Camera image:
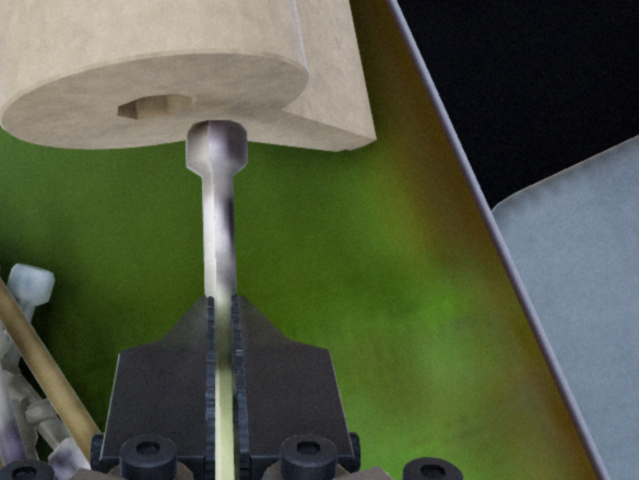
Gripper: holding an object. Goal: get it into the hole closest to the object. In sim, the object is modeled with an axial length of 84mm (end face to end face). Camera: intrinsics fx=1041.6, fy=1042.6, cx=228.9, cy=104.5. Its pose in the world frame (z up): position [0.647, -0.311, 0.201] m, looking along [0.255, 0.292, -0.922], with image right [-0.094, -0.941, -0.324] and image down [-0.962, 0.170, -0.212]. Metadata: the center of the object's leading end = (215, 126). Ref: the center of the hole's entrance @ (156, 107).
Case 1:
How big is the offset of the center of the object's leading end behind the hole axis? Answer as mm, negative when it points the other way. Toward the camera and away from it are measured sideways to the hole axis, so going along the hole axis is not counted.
-2

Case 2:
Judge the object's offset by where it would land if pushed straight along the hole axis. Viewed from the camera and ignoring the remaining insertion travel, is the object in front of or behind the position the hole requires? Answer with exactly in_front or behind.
in_front

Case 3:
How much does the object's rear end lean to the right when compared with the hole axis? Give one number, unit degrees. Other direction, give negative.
-7

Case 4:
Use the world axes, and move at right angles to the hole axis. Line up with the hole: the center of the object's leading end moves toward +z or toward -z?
+z

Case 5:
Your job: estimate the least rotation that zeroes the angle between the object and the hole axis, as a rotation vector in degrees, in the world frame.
[0, -2, 7]

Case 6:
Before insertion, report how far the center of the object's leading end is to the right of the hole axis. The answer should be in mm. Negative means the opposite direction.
10

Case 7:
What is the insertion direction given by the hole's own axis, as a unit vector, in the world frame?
[1.00, 0.06, 0.00]

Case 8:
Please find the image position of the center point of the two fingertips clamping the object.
(222, 301)

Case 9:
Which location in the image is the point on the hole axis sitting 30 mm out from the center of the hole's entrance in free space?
(179, 273)

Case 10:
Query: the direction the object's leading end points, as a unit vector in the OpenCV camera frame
[-0.03, -0.96, 0.27]

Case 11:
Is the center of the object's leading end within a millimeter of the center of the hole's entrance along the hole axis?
No

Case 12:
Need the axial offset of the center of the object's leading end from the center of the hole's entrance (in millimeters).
6

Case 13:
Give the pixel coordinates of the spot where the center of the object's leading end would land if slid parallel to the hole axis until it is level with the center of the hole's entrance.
(211, 95)

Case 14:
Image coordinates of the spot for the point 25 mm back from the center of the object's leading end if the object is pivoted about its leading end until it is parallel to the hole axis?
(237, 266)
